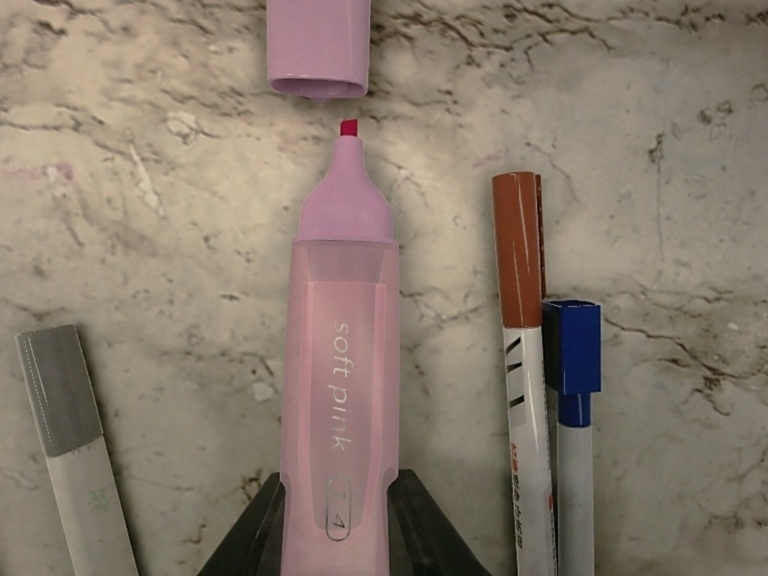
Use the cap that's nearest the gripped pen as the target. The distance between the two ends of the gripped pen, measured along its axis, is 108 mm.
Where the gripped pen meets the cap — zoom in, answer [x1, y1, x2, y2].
[210, 0, 460, 250]
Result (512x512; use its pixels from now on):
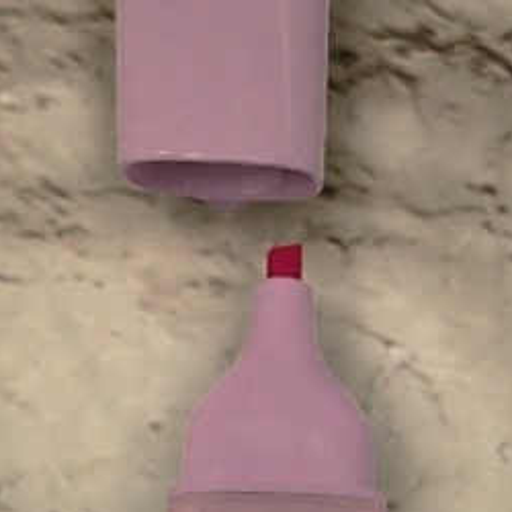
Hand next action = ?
Tilt the gripped pen's back end 12° away from the viewer, pivoting on its leading end. Shift the gripped pen 7.4 mm to the left and 2.3 mm away from the viewer. Then push it straight in.
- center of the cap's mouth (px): (223, 181)
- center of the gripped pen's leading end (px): (285, 242)
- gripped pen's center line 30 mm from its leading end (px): (278, 493)
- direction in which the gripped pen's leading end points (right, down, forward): [0.02, -1.00, 0.10]
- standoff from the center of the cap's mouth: 7.2 mm
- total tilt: 12°
